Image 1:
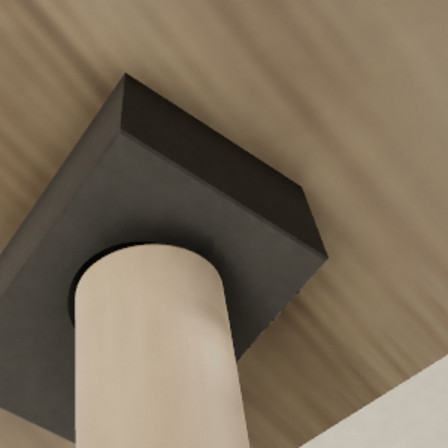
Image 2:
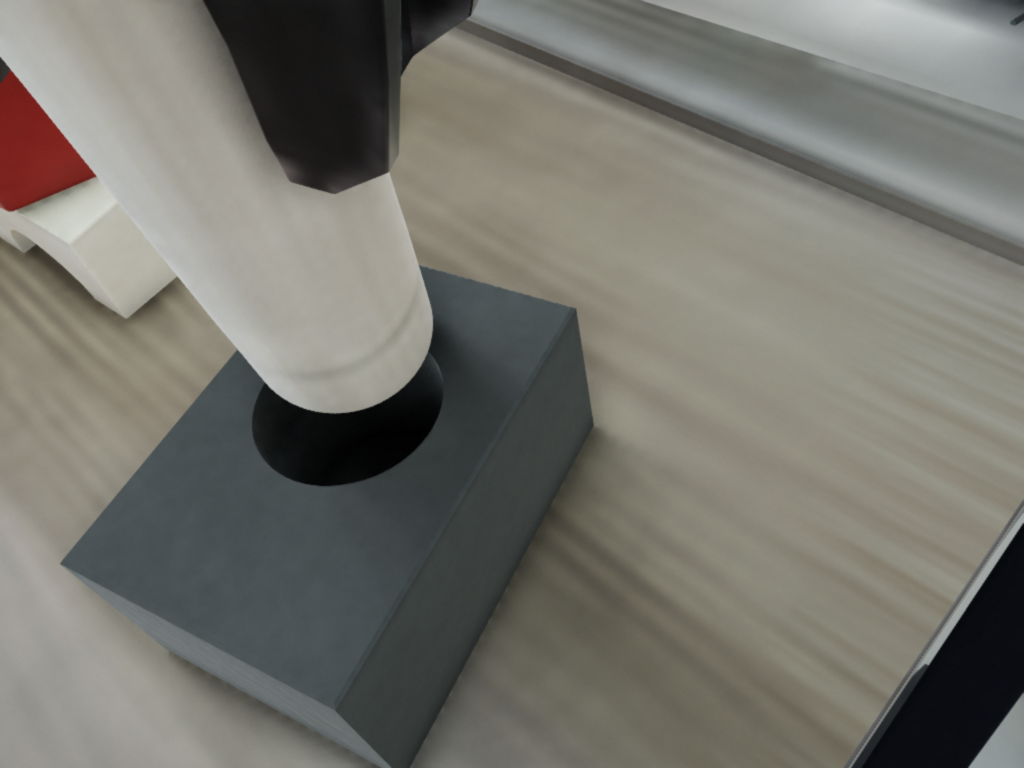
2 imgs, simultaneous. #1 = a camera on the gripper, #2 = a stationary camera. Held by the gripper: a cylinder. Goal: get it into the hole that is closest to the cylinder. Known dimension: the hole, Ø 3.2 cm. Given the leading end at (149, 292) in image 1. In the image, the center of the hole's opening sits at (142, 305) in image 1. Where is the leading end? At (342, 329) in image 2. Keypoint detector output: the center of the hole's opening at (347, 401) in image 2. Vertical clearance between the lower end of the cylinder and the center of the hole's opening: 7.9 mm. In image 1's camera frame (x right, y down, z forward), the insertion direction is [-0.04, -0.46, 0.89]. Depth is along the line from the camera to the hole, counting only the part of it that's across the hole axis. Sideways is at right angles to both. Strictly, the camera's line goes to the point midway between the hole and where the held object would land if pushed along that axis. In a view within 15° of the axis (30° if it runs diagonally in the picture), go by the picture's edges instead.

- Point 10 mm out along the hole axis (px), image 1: (141, 333)
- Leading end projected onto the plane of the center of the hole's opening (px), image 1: (149, 272)
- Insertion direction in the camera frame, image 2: [0.16, 0.60, 0.78]
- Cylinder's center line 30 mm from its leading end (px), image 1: (162, 423)
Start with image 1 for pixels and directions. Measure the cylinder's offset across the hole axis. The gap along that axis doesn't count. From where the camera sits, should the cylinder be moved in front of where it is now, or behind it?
behind
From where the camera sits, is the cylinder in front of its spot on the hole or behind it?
in front
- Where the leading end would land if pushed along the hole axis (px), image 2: (356, 360)
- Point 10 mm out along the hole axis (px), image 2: (327, 363)
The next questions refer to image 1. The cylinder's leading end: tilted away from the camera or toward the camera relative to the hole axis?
Toward
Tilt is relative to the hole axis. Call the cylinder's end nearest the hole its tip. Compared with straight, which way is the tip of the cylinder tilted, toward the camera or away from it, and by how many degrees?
Toward the camera, 16°
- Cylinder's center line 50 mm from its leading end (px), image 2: (241, 133)
